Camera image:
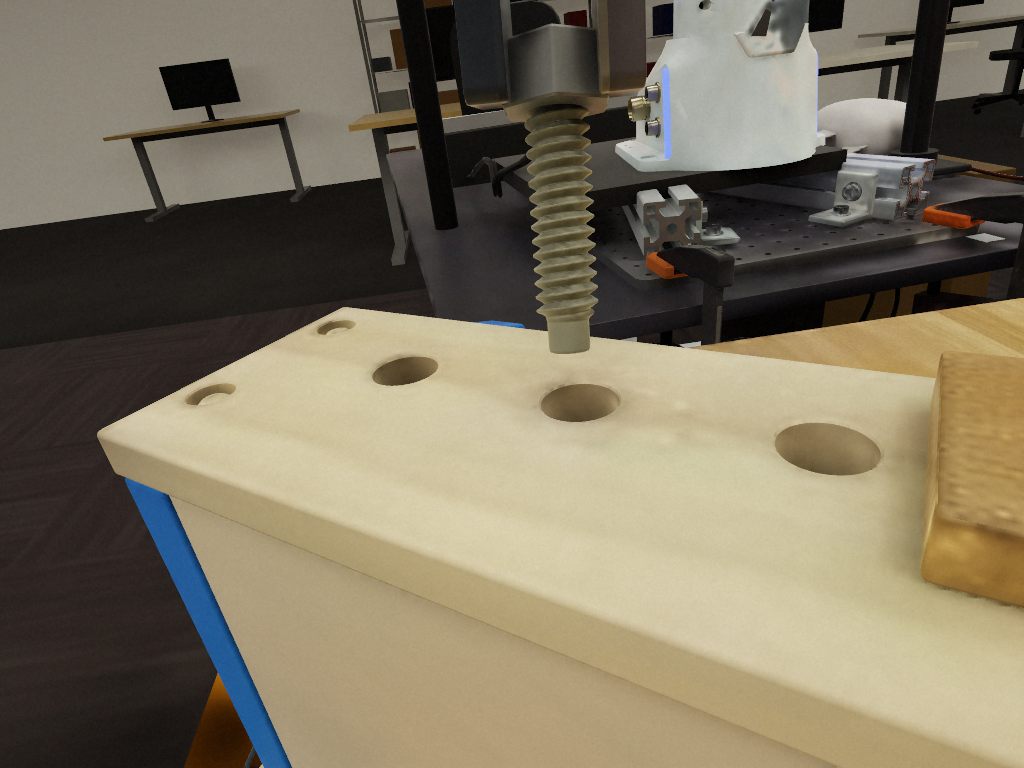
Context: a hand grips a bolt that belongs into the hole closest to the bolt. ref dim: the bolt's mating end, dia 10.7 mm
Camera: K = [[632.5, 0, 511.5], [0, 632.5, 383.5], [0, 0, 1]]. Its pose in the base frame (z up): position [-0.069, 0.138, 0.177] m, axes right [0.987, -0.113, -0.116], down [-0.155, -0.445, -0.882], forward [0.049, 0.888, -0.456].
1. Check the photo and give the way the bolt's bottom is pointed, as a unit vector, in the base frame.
[-0.07, -0.29, -0.95]

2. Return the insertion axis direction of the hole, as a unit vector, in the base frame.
[0.00, 0.00, -1.00]

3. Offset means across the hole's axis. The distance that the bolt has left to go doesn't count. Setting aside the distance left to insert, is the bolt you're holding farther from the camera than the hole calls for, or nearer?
Farther

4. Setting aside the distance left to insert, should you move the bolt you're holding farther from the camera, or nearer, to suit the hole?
Nearer

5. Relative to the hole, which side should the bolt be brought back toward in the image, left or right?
Right

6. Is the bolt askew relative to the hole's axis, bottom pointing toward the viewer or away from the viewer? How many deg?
Toward, 17°

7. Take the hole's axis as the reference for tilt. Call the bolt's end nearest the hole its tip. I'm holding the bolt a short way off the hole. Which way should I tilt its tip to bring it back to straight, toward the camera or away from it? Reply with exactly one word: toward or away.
away

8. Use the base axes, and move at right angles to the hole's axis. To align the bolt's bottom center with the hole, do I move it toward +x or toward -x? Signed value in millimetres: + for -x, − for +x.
-0.2

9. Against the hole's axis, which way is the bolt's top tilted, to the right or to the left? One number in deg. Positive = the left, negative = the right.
-1
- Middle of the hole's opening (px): (579, 400)
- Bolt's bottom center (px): (569, 351)
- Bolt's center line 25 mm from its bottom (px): (561, 208)
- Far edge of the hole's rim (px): (577, 382)
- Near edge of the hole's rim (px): (581, 421)
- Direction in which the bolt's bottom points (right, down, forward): [0.07, 0.98, 0.17]
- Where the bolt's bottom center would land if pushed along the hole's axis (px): (572, 388)
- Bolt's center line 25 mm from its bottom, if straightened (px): (558, 211)
